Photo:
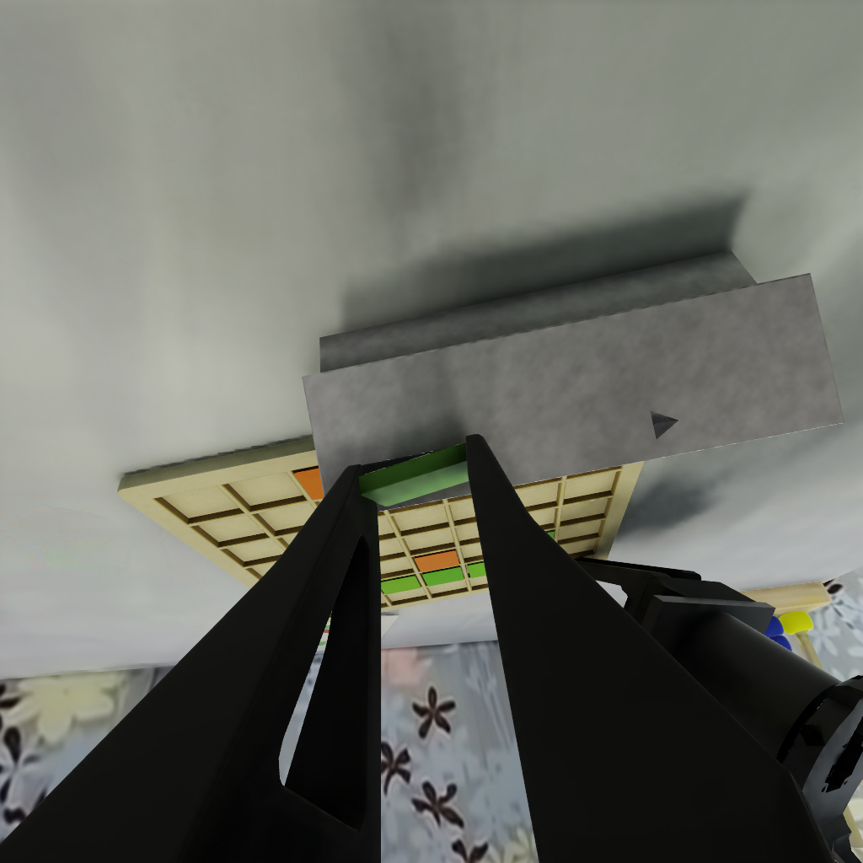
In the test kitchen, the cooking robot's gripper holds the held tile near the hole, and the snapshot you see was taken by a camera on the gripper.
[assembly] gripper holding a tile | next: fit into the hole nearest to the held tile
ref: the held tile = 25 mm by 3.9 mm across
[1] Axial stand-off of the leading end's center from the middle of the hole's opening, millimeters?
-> Unclear when looking along the axis: roughly 0 to 7 mm. A side view would settle it.
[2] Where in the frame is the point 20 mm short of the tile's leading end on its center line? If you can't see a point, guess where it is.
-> (417, 472)
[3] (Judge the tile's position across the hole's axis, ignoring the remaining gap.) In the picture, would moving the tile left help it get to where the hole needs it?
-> Yes
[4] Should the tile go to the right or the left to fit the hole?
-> It should go to the left.
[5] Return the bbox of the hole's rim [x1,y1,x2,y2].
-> [348, 445, 468, 500]
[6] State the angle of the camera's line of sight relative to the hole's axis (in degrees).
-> 6°
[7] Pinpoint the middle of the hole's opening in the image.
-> (407, 472)
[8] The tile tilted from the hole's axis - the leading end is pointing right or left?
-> Right
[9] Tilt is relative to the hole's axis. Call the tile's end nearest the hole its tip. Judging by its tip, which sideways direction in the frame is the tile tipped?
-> Right
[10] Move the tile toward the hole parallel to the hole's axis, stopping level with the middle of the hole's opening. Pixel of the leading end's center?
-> (431, 484)
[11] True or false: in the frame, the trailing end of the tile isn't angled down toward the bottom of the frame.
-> True
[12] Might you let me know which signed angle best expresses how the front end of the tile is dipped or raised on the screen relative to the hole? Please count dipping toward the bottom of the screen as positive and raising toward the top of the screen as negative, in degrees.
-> +12°
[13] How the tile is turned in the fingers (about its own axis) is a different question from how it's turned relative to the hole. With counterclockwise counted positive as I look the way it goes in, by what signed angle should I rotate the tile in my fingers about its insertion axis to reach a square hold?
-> -9°
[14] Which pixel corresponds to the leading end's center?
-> (430, 485)
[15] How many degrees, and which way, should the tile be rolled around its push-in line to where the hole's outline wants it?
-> 7° clockwise.
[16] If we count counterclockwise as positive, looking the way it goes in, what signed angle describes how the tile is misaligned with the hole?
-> 7°
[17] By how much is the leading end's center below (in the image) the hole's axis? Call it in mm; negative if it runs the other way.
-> +3.0
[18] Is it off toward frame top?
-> No
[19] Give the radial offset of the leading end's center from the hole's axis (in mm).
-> 6.7 mm
